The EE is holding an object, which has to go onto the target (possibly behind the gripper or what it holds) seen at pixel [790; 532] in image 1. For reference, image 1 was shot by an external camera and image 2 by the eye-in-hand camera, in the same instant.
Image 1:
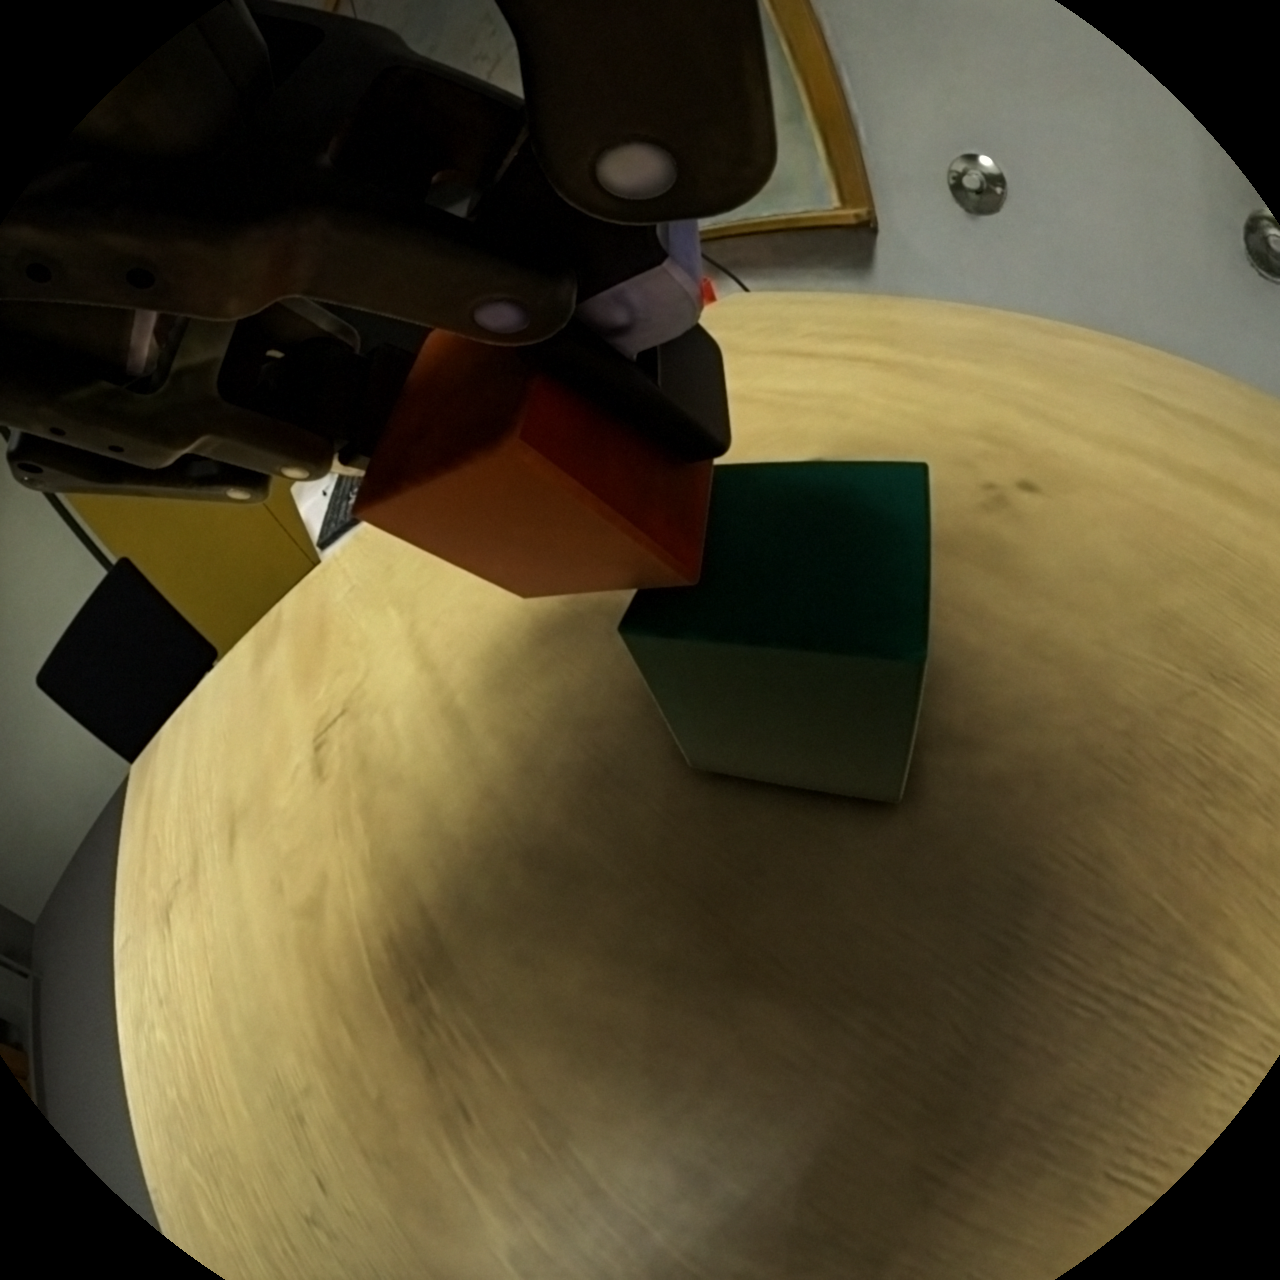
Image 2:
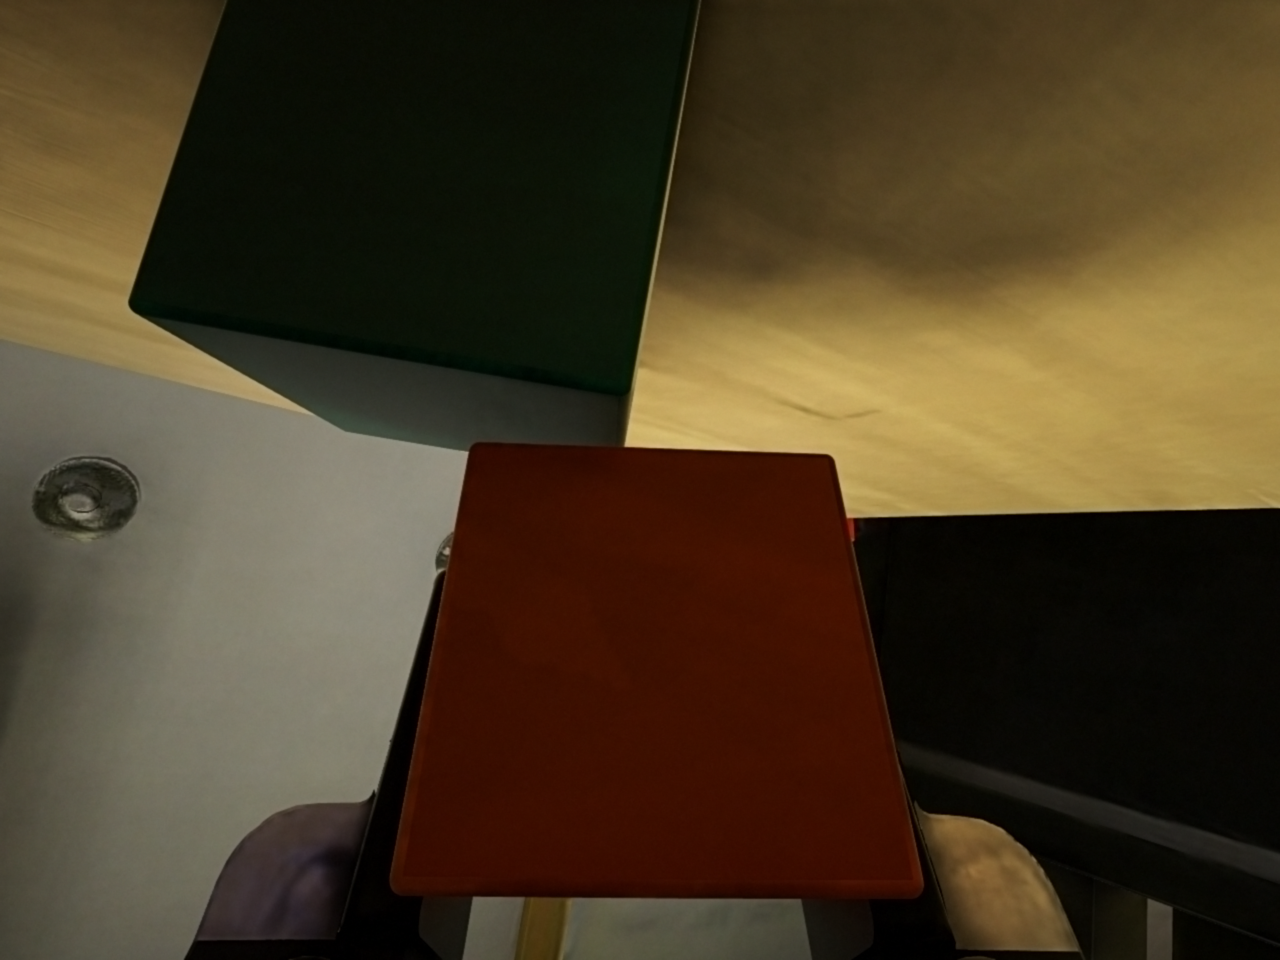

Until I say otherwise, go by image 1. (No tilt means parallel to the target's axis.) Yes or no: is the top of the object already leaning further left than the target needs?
yes
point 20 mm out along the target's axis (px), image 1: x=768, y=433
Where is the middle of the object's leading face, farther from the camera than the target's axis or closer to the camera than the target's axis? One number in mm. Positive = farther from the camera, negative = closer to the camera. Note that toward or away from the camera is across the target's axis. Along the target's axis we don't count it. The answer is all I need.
11.8
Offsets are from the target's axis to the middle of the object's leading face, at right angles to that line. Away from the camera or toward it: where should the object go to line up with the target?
Toward it
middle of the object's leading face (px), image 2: x=644, y=531
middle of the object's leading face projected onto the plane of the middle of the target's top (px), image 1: x=639, y=540
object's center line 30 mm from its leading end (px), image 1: x=502, y=404
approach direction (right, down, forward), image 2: [0.16, -0.97, 0.17]
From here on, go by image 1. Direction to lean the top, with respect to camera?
Away from the camera.
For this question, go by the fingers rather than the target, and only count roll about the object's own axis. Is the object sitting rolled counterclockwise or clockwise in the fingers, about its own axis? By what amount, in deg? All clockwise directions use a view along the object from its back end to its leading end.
0°
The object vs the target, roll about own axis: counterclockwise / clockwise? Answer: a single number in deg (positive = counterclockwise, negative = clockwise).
2
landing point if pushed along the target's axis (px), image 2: x=656, y=451
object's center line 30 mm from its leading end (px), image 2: x=643, y=782
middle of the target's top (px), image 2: x=444, y=419
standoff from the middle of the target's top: 10.9 mm
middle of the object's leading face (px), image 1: x=619, y=496
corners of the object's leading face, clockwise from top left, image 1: x=564, y=437, x=723, y=391, x=701, y=586, x=523, y=600
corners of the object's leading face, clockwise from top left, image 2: x=467, y=436, x=836, y=449, x=758, y=592, x=513, y=586
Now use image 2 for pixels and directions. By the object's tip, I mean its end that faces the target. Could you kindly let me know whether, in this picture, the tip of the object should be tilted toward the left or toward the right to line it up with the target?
The tip should be tilted toward the right.
